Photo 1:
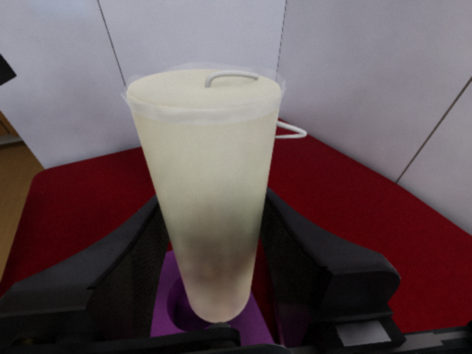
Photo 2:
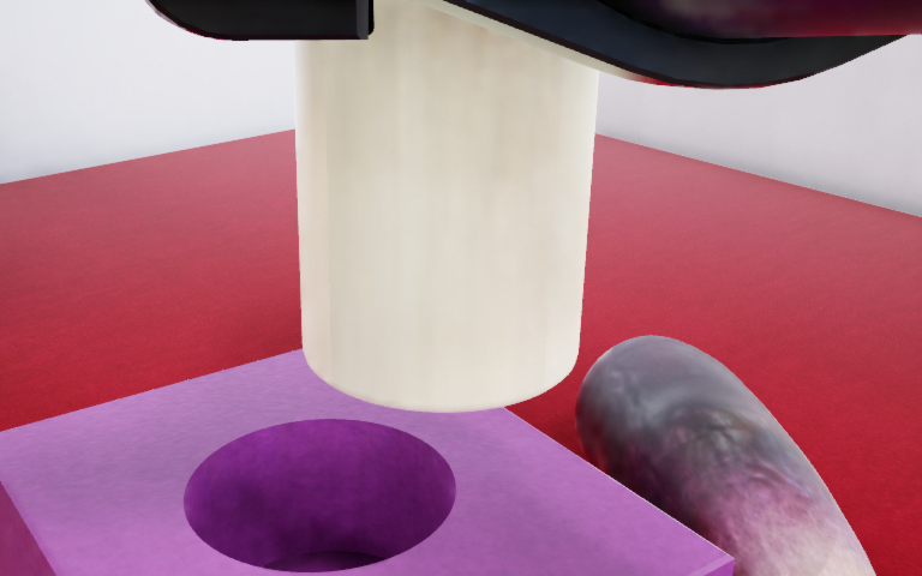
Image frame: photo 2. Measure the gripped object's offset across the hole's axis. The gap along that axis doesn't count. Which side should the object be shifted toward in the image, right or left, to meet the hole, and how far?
Left, 21.8 mm
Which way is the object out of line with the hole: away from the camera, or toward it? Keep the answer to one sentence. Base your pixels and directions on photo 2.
It is out of line away from the camera.
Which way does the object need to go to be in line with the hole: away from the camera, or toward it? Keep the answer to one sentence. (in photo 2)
It needs to go toward the camera.
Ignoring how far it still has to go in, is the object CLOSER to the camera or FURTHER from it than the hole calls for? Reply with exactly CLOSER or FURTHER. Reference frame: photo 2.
FURTHER
